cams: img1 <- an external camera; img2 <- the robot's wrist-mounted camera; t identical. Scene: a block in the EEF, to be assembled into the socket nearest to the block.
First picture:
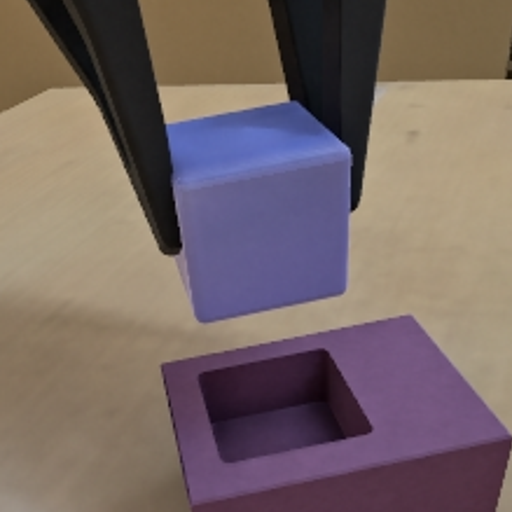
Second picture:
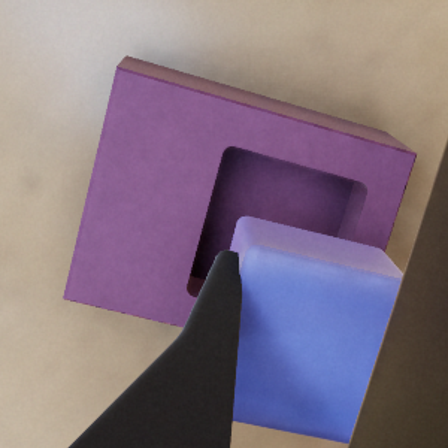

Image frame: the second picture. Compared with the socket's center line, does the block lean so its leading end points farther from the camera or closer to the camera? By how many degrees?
1.1° farther
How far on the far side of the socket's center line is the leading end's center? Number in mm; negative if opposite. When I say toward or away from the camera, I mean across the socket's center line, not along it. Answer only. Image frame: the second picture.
+6
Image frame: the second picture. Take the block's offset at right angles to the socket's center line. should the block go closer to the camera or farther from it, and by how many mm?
closer to the camera, 6 mm
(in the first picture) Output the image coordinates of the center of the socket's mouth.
(278, 400)
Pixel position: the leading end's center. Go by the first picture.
(254, 275)
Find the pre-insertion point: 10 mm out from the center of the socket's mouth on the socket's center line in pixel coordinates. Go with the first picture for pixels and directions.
(276, 362)
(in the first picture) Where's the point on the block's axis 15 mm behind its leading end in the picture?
(248, 200)
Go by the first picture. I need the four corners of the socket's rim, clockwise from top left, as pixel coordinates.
(196, 373), (326, 347), (375, 432), (221, 464)
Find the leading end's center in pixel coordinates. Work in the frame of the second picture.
(291, 306)
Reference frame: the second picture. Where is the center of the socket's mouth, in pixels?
(276, 240)
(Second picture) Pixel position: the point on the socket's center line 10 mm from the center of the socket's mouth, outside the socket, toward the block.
(281, 251)
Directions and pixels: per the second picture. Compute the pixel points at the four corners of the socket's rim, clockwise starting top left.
(225, 143), (370, 184), (324, 328), (184, 294)
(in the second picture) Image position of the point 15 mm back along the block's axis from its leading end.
(301, 331)
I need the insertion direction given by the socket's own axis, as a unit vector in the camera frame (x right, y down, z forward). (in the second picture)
[-0.12, -0.33, 0.94]
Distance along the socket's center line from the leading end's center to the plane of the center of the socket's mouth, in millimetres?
27 mm
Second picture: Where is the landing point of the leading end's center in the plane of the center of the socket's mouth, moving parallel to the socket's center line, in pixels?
(278, 267)
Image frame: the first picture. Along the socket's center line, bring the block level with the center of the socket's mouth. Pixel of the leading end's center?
(263, 387)
